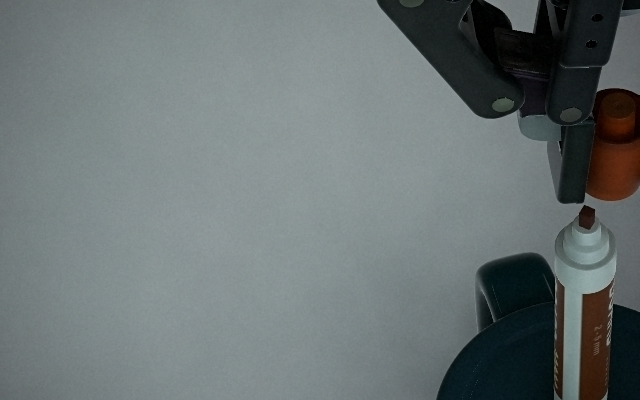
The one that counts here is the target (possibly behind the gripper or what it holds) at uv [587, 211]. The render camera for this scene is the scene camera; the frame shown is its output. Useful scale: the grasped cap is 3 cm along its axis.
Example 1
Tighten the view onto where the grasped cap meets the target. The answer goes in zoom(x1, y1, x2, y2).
zoom(490, 80, 640, 230)
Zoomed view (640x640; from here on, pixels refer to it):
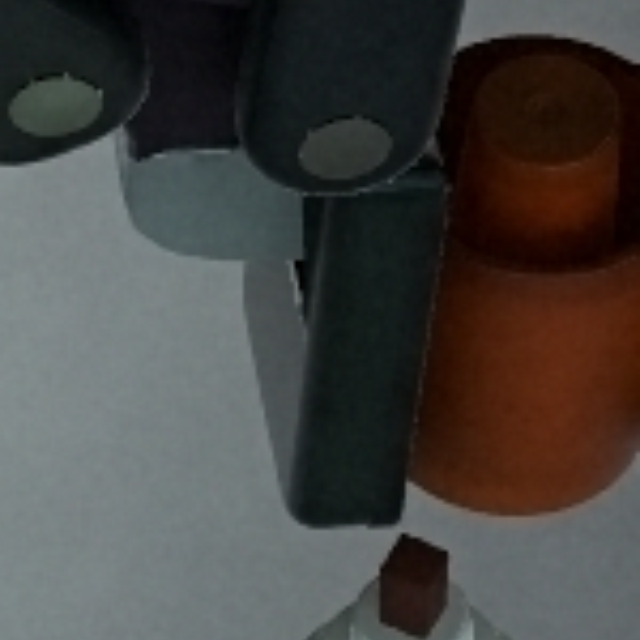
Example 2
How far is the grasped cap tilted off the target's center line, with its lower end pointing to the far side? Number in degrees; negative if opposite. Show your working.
Lower end at (506, 406)
30 mm back along its center line: (547, 110)
If it were straight, that would be at (520, 118)
The difference has a component of 9.6 px to the far side
At about 12.78 px/mm, that's 9.6 / 12.78 = 0.8 mm
Its tail end leans asin(0.8 / 30) = 2° that way, so its lower end points to the near side
Answer: -2
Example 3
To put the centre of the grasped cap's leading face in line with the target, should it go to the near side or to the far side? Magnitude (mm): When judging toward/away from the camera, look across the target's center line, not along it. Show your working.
Lower end at (506, 406), target at (414, 559)
Gap along the axis ≈ 15.9 mm
Pushed straight on, it lands at (499, 549)
Its miss has a component of 12.9 px to the far side
Scale that way ≈ 12.4 px/mm
Offset = 12.9 / 12.4 = 1.0 mm
Answer: 1.0 mm to the near side
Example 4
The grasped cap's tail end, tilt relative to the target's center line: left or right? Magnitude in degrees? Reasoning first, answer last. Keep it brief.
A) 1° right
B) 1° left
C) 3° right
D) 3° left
Lower end at (506, 406)
30 mm back along its center line: (547, 110)
If it were straight, that would be at (520, 118)
The difference has a component of 25.8 px right
At about 16.41 px/mm, that's 25.8 / 16.41 = 1.6 mm
Its tail end leans asin(1.6 / 30) = 3° that way, so its lower end points left
Answer: C
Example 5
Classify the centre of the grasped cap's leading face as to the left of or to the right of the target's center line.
right
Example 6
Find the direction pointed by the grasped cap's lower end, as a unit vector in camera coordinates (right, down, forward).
[0.03, 0.60, 0.80]
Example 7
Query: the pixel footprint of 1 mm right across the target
15.3
